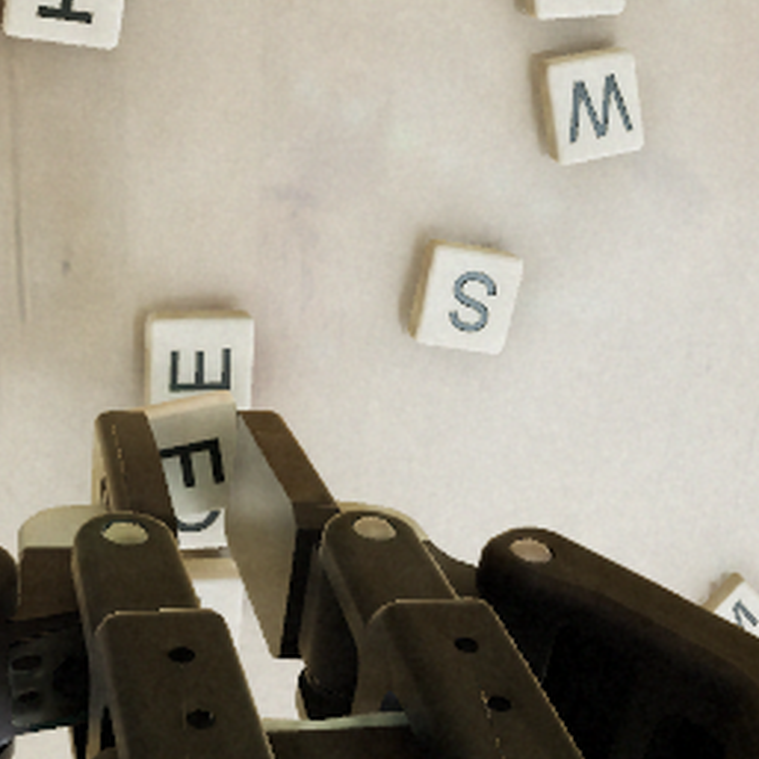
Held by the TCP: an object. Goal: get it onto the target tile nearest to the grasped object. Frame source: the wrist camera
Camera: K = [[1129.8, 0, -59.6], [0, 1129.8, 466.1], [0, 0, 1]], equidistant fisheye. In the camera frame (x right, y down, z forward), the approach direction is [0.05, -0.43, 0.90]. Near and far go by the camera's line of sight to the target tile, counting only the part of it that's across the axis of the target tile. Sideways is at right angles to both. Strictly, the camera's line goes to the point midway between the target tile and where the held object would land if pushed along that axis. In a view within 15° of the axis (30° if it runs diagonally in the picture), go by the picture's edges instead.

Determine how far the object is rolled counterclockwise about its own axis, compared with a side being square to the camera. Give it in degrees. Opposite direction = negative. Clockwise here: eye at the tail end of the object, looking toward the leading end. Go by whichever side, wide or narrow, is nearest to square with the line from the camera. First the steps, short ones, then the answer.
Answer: Across its leading end, its midline runs from [119, 465] to [239, 440]
Square to the camera, that would run from [120, 470] to [238, 435]
So it's rolled about 6° clockwise
Final answer: -6

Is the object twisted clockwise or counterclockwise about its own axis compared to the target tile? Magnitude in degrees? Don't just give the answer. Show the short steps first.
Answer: Across its leading end, its midline runs from [119, 465] to [239, 440]
Matched to the target tile, that would run from [118, 455] to [239, 450]
So it's rolled about 11° counterclockwise
Final answer: counterclockwise, 11°

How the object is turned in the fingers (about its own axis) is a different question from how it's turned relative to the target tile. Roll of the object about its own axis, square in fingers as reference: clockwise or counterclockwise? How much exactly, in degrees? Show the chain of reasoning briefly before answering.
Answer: Across its leading end, its midline runs from [119, 465] to [239, 440]
Square in the fingers, that would run from [118, 452] to [239, 452]
So it's rolled about 14° counterclockwise
Final answer: counterclockwise, 14°
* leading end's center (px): [179, 452]
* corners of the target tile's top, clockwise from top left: [148, 318], [256, 316], [251, 417], [147, 419]
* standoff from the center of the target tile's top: 29.3 mm
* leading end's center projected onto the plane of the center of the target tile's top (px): [156, 383]
